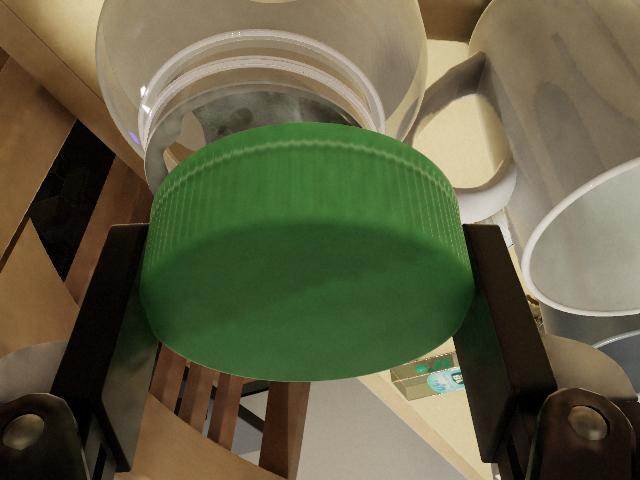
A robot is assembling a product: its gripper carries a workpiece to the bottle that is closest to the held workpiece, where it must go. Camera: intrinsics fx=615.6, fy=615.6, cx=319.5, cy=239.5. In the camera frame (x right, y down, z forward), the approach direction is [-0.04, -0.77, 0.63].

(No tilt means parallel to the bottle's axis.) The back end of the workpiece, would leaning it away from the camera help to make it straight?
No
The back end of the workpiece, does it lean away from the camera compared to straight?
Yes
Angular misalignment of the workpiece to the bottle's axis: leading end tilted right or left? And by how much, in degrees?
0°
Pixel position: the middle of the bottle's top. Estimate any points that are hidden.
[263, 178]
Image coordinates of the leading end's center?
[306, 232]
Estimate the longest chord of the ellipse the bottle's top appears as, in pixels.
236
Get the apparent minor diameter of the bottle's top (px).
168
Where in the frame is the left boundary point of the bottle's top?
[144, 179]
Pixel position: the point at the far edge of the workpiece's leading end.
[303, 307]
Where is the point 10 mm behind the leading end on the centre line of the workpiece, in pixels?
[307, 276]
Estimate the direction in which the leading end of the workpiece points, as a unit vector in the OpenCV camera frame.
[-0.03, -0.81, 0.58]
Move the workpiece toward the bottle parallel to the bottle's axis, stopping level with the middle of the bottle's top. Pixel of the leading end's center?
[304, 177]
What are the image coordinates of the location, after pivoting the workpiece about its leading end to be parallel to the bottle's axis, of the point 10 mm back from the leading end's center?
[307, 274]
